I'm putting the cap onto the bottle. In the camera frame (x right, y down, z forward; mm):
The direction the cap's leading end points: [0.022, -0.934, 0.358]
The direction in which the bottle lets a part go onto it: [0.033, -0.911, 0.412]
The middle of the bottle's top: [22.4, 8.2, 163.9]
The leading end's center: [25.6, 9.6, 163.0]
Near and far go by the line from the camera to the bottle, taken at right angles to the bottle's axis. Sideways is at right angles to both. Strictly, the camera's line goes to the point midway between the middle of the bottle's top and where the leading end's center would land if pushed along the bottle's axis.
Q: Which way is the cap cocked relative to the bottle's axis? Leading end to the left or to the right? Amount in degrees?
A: 0°
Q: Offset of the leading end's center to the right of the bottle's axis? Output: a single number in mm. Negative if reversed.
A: 3
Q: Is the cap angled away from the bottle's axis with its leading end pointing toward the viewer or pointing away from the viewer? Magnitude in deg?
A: 3° toward
